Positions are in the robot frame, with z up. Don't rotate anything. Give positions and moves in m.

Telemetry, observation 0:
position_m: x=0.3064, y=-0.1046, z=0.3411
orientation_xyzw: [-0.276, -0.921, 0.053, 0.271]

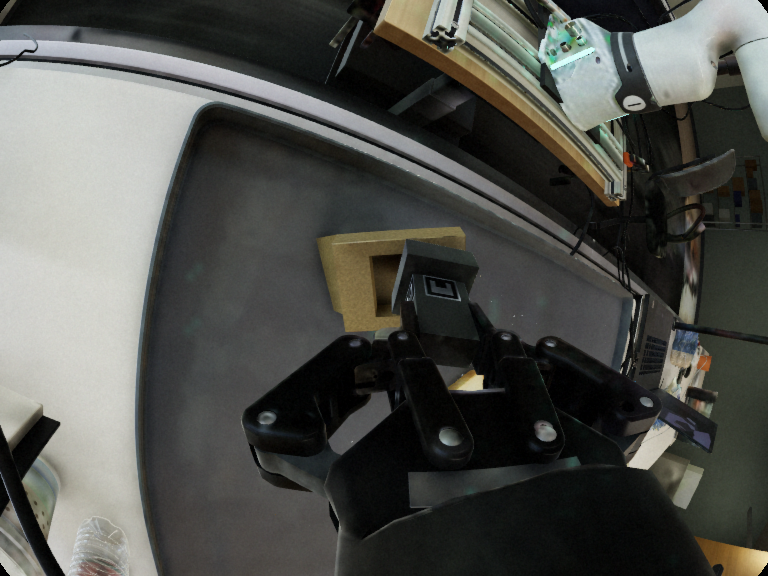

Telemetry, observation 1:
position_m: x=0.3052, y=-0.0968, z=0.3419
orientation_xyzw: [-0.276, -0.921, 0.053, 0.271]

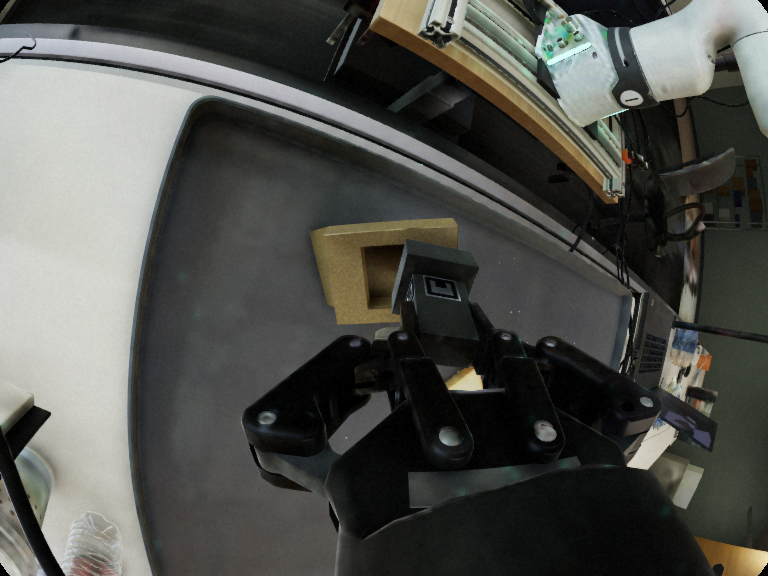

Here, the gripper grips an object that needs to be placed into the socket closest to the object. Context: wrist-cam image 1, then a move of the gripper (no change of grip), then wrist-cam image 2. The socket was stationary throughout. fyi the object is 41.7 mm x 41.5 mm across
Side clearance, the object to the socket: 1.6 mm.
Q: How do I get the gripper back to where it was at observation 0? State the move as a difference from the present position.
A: x=0.0012, y=-0.0078, z=-0.0008
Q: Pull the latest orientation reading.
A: [-0.276, -0.921, 0.053, 0.271]
